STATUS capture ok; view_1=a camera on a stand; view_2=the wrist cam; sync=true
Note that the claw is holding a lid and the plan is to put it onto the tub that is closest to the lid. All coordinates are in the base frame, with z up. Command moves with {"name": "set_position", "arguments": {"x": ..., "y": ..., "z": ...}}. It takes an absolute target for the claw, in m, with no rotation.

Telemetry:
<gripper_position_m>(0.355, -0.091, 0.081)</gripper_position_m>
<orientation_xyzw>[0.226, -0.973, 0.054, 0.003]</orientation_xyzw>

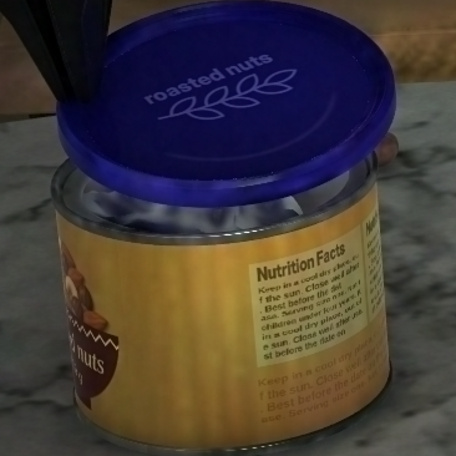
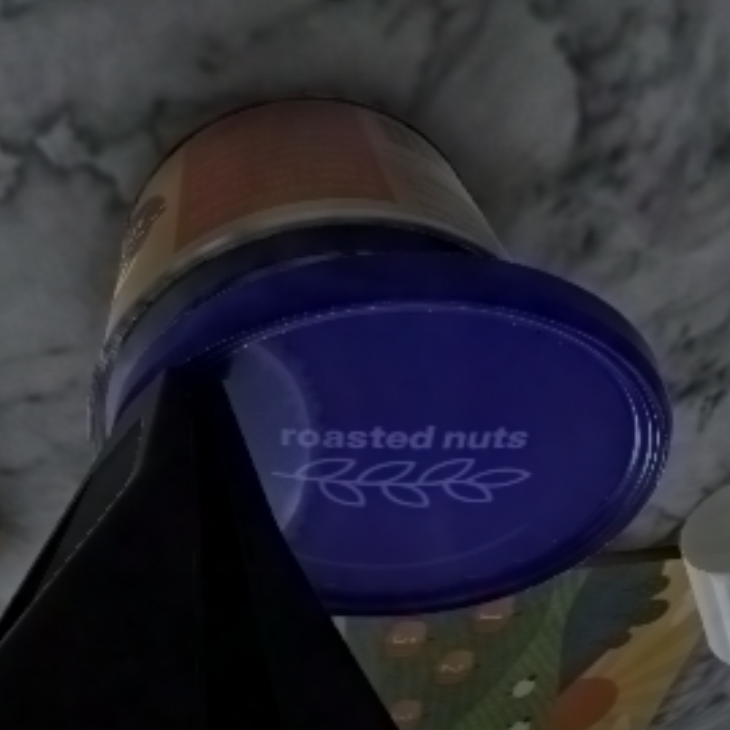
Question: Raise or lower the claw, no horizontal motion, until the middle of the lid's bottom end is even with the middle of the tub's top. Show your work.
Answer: Now at (0.355, -0.091, 0.081)
Move by (0.000, 0.000, -0.013)
x: 0.355 + 0.000 = 0.355
y: -0.091 + 0.000 = -0.091
z: 0.081 - 0.013 = 0.068
So: {"name": "set_position", "arguments": {"x": 0.355, "y": -0.091, "z": 0.068}}
